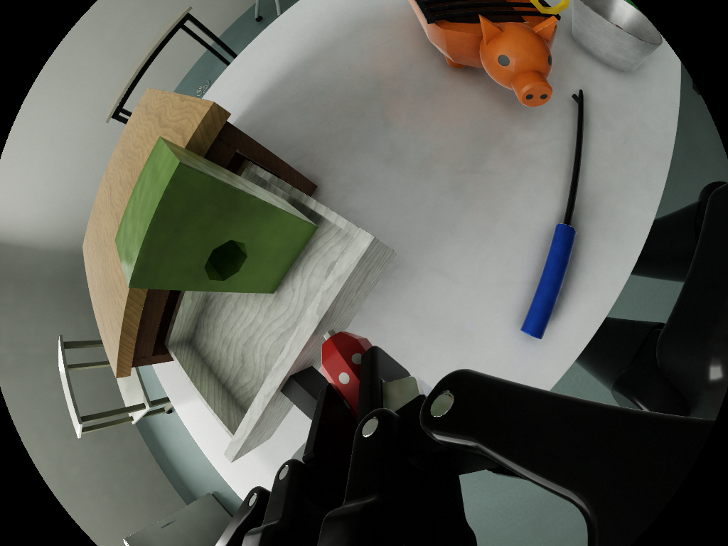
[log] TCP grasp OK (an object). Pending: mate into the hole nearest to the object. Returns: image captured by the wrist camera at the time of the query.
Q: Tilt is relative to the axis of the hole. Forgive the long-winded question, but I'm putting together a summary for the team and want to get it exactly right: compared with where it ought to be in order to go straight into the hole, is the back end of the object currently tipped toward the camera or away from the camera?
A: Toward
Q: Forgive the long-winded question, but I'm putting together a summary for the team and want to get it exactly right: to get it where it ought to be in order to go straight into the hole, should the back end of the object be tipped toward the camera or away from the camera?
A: Away
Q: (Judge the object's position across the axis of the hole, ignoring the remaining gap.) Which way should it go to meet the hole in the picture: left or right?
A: Left
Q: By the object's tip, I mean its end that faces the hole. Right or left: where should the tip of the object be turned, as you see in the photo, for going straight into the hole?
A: left
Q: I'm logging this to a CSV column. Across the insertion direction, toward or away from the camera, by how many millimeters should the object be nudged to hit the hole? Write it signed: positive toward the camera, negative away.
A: 13
